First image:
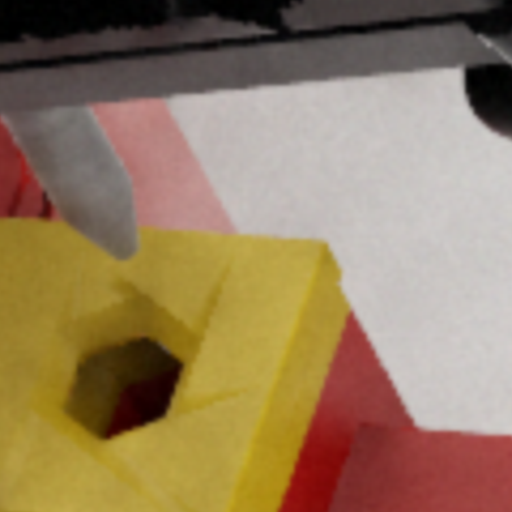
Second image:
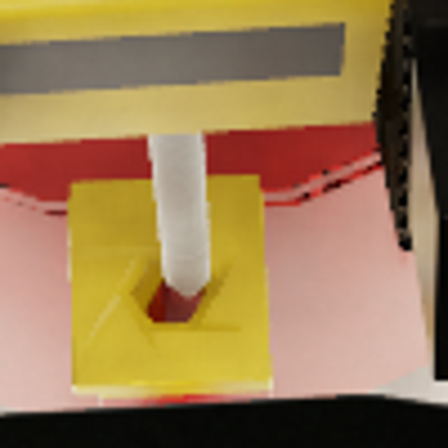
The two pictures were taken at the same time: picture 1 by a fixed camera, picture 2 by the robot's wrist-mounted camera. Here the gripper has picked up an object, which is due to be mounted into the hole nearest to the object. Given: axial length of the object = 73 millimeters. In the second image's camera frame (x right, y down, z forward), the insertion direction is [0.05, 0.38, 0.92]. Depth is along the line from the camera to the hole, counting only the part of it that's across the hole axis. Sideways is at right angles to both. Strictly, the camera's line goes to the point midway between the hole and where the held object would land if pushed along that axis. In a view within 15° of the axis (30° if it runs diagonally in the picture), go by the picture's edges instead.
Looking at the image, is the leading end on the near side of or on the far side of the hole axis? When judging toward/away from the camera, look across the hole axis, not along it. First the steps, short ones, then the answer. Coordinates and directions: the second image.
The second image: leading end at (188, 289), hole at (168, 288)
The first image: leading end at (126, 251), hole at (114, 372)
Let g be the gap along the axis, d the offset away from the second image's camera, and s the offset to the right in the second image
s ≈ 1.8 mm
In the second image it looks -0.3 mm out along the axis: 0.32 g + 0.95 d - 0.01 s = -0.3
In the first image it looks 4.9 mm out along the axis: 0.64 g + 0.51 d + 0.57 s = 4.9
Solving: g = 8.6 mm, d = -3.2 mm
=> near side

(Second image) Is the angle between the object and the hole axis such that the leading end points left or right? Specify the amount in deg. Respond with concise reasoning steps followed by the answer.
Leading end at (188, 289)
50 mm back along its center line: (169, 56)
If it were straight, that would be at (174, 54)
The difference has a component of 5.9 px left
At about 14.58 px/mm, that's 5.9 / 14.58 = 0.4 mm
Its tail end leans asin(0.4 / 50) = 0° that way
=> 0 degrees

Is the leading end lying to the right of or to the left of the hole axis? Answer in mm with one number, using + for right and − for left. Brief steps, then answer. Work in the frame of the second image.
Leading end at (188, 289), hole at (168, 288)
Gap along the axis ≈ 8.5 mm
Pushed straight in, it lands at (190, 320)
Its miss has a component of 20.1 px right
Scale that way ≈ 11.03 px/mm
Offset = 20.1 / 11.03 = 1.8 mm
=> 1.8
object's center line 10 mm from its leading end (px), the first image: (60, 137)
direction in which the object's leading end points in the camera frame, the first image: [0.40, 0.48, 0.78]
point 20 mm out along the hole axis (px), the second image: (161, 210)
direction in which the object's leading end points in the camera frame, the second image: [0.05, 0.37, 0.93]
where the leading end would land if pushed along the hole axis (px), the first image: (181, 345)

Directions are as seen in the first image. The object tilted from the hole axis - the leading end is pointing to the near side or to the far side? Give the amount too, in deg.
0 degrees

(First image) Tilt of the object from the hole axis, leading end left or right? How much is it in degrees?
0 degrees
